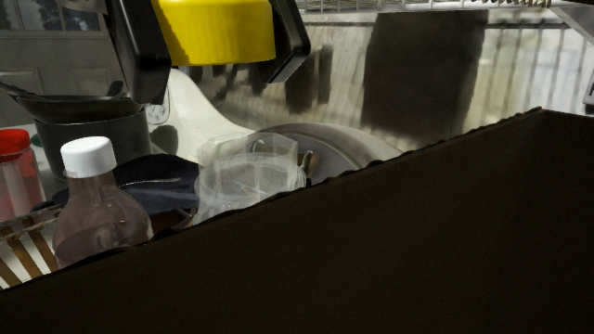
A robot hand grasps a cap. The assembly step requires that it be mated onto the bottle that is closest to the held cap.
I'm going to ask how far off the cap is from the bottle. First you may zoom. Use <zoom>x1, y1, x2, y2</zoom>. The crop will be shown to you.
<zoom>90, 0, 320, 230</zoom>
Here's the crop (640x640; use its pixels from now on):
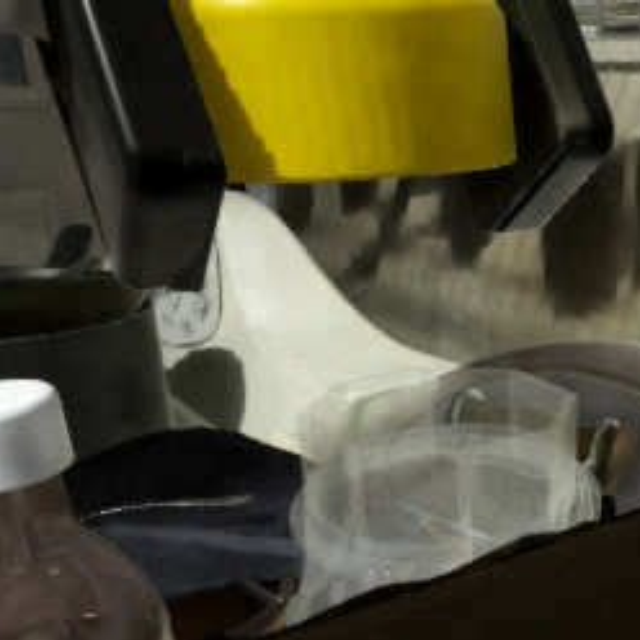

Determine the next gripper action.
Tilt the cap's upper end 2° to the right and 3° toward the viewer, pivoting on its bottom. Move the cap 8.6 mm to the right and 5.3 mm toward the viewer. Then guide it straight on.

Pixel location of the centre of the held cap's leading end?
(342, 170)

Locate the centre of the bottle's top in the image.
(441, 404)

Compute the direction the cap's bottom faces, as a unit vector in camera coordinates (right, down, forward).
[0.04, 0.93, 0.35]

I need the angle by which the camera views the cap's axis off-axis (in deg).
87°

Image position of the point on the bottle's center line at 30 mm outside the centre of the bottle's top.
(426, 112)

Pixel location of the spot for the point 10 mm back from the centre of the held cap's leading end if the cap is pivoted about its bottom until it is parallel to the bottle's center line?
(333, 65)

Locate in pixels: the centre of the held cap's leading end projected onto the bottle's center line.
(429, 174)
